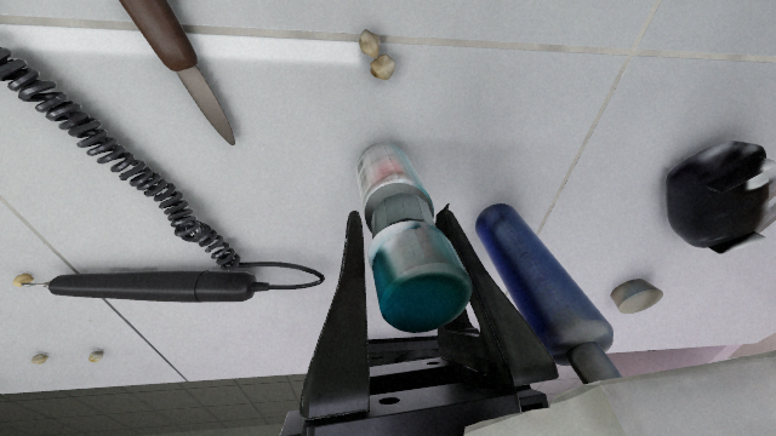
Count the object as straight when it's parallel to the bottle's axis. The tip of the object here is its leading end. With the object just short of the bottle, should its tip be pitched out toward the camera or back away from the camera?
Back away from the camera

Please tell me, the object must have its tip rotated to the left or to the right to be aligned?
To the right.
